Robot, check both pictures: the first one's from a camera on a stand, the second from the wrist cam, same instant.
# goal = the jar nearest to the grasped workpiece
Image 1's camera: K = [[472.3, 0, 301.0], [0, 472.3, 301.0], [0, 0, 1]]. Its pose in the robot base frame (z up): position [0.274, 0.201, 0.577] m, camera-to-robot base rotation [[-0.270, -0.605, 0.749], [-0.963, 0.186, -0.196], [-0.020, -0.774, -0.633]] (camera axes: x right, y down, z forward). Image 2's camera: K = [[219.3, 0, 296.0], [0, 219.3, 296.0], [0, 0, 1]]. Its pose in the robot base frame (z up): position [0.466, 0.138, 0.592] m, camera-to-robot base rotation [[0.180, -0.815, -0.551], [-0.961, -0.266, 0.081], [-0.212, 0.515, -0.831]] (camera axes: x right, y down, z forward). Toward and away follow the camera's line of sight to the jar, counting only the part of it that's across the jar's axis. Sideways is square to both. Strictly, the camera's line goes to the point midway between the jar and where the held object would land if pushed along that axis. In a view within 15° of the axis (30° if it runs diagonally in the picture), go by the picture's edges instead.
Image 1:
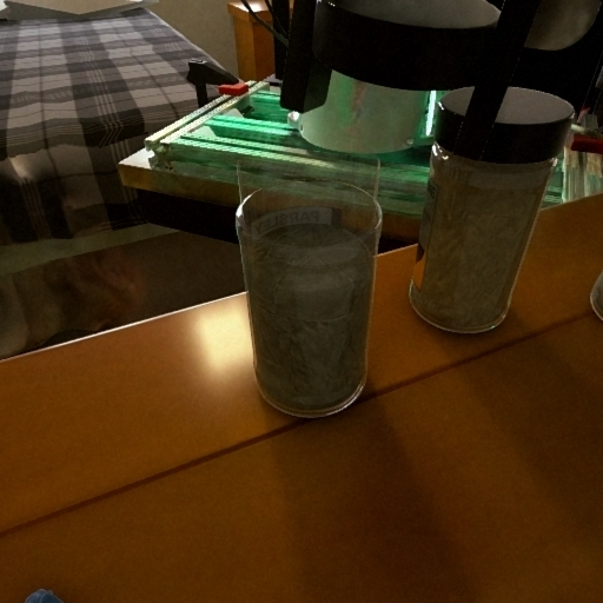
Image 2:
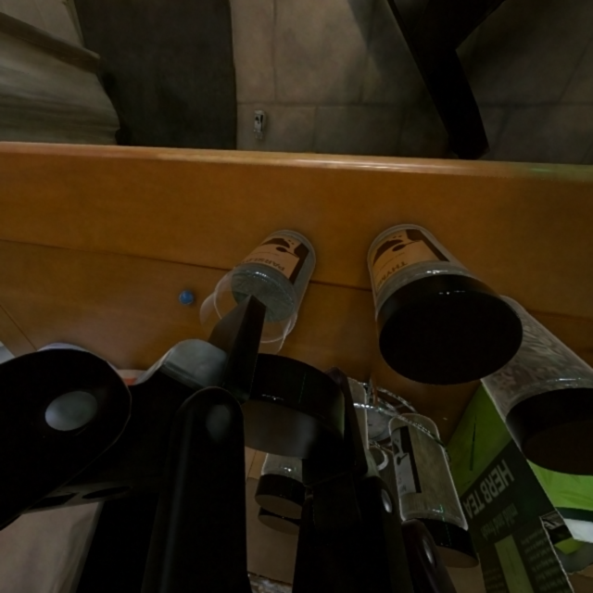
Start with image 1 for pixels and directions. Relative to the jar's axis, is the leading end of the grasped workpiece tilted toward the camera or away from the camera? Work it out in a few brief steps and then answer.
Leading end at (397, 56)
10 mm back along its center line: (407, 12)
If it were straight, that would be at (402, 11)
The difference has a component of 0.7 px toward the camera
At about 0.72 px/mm, that's 0.7 / 0.72 = 1.0 mm
Its tail end leans asin(1.0 / 10) = 6° that way, so its leading end points away from the camera
Answer: Away

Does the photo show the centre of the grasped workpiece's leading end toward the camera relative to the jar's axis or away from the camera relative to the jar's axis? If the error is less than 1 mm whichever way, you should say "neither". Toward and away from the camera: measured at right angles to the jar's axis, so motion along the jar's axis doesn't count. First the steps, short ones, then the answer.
Image 1: leading end at (397, 56), jar at (308, 207)
Image 2: leading end at (278, 392), jar at (252, 311)
Let g be the gap along the axis, d the offset away from image 1's camera, and s the offset to the right in image 1
s ≈ 22.6 mm
In image 1 it looks 37.8 mm out along the axis: 0.88 g + 0.47 d - 0.04 s = 37.8
In image 2 it looks 18.8 mm out along the axis: 0.68 g - 0.74 d - 0.01 s = 18.8
Solving: g = 38.7 mm, d = 9.9 mm
Answer: Away

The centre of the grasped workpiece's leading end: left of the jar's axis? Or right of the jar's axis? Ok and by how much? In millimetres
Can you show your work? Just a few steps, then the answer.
Leading end at (397, 56), jar at (308, 207)
Gap along the axis ≈ 38.7 mm
Pushed straight on, it lands at (384, 194)
Its miss has a component of 74.9 px right
Scale that way ≈ 3.31 px/mm
Offset = 74.9 / 3.31 = 22.6 mm
Answer: Right, 22.6 mm

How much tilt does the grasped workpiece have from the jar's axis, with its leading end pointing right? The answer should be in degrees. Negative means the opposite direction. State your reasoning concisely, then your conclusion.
Leading end at (397, 56)
10 mm back along its center line: (407, 12)
If it were straight, that would be at (402, 11)
The difference has a component of 4.6 px right
At about 4.17 px/mm, that's 4.6 / 4.17 = 1.1 mm
Its tail end leans asin(1.1 / 10) = 6° that way, so its leading end points left
Answer: -6
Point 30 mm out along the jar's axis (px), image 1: (307, 103)
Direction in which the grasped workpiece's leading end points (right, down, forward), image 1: [-0.08, 0.70, 0.71]
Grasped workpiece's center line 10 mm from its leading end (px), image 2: (270, 423)
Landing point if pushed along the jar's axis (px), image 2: (300, 323)
